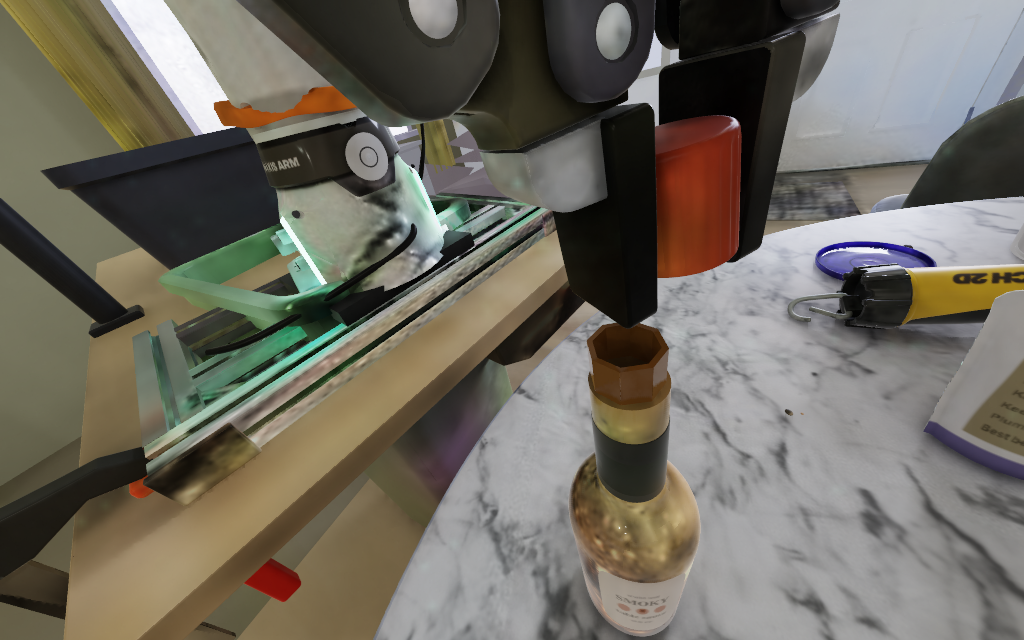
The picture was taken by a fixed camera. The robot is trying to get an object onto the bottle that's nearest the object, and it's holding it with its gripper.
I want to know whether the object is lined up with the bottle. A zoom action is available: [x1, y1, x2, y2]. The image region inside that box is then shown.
[510, 90, 890, 470]
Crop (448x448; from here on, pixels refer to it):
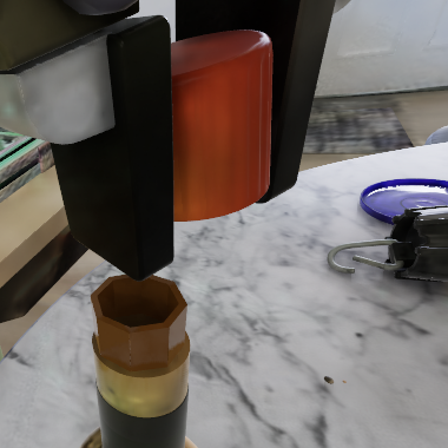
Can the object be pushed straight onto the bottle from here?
Not yet. Tilt the object's tail end 3 deg right, pivoting on its lower end. Shift the object 9 mm left and 6 mm closer to the camera. Then guide it straight on.
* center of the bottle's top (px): [135, 299]
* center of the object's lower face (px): [188, 187]
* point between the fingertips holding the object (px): [173, 215]
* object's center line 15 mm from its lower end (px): [188, 99]
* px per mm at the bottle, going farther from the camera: 3.3
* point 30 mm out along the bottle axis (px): [131, 160]
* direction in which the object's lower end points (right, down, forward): [0.28, 0.78, 0.57]
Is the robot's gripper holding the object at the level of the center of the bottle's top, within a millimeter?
no
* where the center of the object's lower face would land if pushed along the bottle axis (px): [181, 281]
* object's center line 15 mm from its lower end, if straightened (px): [194, 97]
